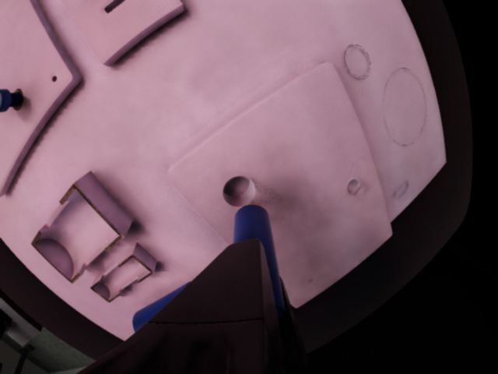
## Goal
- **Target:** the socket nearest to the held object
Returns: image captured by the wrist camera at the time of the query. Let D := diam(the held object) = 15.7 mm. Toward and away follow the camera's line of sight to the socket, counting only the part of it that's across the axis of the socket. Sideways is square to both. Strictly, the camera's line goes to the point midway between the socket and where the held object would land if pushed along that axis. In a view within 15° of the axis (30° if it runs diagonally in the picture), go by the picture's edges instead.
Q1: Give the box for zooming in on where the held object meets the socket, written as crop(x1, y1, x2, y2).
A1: crop(190, 160, 300, 270)
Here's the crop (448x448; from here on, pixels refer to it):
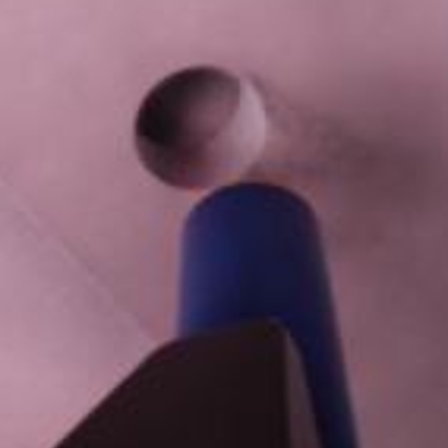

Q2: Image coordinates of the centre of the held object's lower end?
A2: [251, 240]

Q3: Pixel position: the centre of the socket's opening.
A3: [200, 130]

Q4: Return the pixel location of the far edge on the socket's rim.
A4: [225, 183]

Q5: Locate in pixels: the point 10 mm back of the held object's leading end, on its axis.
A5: [254, 297]

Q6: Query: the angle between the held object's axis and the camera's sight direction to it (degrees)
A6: 35

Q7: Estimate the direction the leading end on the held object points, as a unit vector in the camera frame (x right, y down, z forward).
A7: [-0.02, -0.45, 0.90]

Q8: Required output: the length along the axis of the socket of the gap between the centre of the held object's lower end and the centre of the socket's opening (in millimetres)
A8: 20.9

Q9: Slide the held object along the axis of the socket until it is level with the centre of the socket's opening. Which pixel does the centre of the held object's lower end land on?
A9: [214, 164]

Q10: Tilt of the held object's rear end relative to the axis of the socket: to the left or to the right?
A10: Left

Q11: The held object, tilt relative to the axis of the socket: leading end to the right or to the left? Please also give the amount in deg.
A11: 13 degrees right

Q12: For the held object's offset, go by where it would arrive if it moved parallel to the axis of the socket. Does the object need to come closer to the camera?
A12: Yes.

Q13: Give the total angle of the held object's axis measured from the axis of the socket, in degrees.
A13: 13
